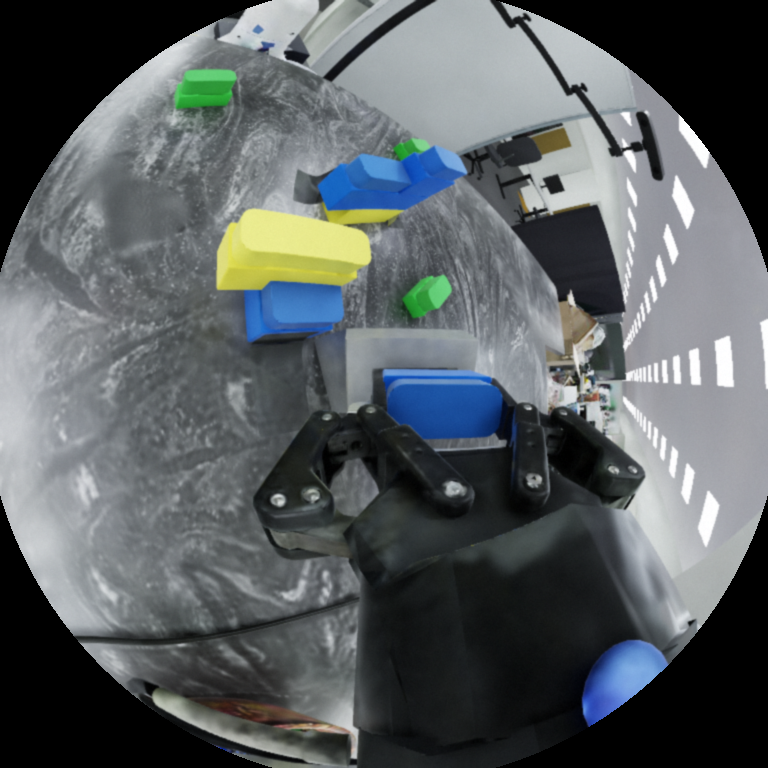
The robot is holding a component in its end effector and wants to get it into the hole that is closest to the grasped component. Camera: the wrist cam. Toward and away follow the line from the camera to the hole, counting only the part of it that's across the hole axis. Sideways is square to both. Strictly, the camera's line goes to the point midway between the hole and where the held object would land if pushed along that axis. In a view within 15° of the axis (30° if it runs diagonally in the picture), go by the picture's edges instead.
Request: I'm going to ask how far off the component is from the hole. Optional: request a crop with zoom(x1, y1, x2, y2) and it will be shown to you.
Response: zoom(290, 300, 490, 500)
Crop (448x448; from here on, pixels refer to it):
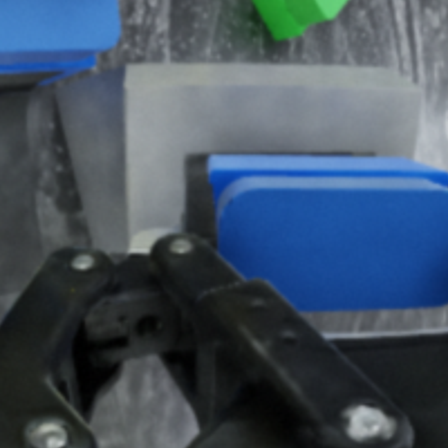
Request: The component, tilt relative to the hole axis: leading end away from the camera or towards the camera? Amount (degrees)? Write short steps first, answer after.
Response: If it were straight, the component would be seen about 29° from end-on
It's seen about 14° from end-on
Its tail end leans 29 - 14 = 15° towards the camera, so its leading end points away from the camera
Answer: 15° away
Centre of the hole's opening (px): x=280, y=198
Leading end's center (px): x=308, y=205
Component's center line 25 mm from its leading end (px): x=324, y=221
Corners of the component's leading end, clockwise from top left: x=207, y=154, x=406, y=157, x=400, y=253, x=206, y=254
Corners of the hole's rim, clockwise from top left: x=183, y=153, x=376, y=151, x=365, y=238, x=183, y=244
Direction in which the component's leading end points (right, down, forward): [-0.02, -0.15, 0.99]
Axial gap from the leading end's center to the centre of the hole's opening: 13.0 mm
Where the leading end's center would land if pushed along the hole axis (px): x=298, y=189
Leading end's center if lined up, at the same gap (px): x=289, y=215
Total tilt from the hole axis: 15°
